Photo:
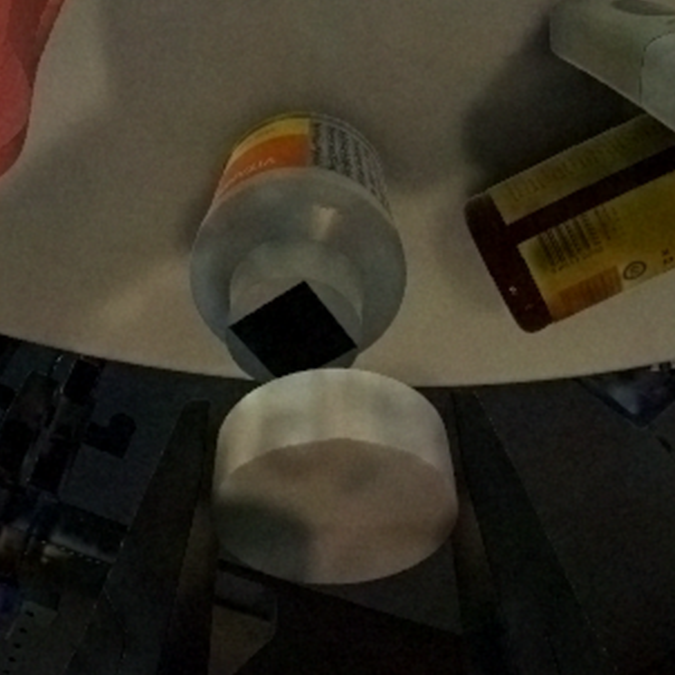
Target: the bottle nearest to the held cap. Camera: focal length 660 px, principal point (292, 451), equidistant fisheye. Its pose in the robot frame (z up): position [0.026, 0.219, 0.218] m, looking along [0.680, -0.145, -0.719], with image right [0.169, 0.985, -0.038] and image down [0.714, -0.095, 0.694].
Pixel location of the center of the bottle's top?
(293, 336)
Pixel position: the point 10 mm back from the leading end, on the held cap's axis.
(333, 501)
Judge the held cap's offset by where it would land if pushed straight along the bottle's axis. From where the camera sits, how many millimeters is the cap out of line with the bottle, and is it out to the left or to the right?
8.3 mm, to the right
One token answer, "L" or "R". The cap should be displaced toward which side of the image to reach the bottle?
L
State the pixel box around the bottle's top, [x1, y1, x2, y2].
[224, 277, 361, 389]
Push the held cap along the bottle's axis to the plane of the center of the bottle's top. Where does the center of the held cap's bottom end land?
(331, 320)
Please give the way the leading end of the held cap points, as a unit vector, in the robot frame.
[-0.09, -0.01, -1.00]
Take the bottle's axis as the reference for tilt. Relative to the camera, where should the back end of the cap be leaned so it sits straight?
Toward the camera
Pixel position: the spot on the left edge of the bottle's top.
(224, 335)
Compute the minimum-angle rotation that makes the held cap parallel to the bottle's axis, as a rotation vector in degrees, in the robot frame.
[0, -5, 0]
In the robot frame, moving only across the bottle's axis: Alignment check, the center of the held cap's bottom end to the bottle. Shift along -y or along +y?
-y
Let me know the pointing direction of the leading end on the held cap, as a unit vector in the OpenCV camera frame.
[0.02, -0.75, 0.66]
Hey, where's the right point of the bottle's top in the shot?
(363, 338)
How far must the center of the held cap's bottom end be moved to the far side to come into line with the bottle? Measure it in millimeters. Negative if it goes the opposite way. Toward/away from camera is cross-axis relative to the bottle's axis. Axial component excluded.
4.7
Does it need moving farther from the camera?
Yes.
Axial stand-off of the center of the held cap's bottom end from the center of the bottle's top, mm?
42.5 mm
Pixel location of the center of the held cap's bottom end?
(332, 454)
